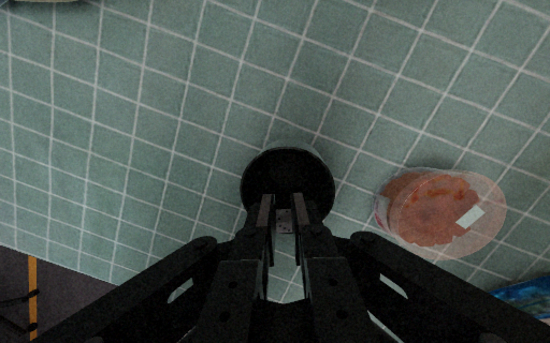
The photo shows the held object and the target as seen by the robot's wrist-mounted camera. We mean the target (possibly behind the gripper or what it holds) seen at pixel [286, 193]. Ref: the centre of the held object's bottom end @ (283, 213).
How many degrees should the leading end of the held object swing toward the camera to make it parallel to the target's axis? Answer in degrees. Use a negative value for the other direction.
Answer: -21.0
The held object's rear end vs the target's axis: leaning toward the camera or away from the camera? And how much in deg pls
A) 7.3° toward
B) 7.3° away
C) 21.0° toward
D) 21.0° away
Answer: D
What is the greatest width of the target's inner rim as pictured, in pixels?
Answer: 91
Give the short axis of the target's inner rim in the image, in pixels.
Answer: 83
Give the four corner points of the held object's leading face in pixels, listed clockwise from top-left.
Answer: (274, 208), (291, 207), (293, 218), (276, 219)
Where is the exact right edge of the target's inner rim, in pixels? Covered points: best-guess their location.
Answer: (332, 198)
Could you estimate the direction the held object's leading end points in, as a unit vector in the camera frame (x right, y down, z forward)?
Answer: [0.00, -0.64, 0.77]
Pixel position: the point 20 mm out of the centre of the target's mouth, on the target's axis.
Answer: (285, 204)
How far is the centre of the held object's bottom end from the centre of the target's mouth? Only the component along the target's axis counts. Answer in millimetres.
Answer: 33.7 mm
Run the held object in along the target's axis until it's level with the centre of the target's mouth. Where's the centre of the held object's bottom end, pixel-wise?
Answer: (286, 192)
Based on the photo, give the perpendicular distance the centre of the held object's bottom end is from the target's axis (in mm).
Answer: 0.3
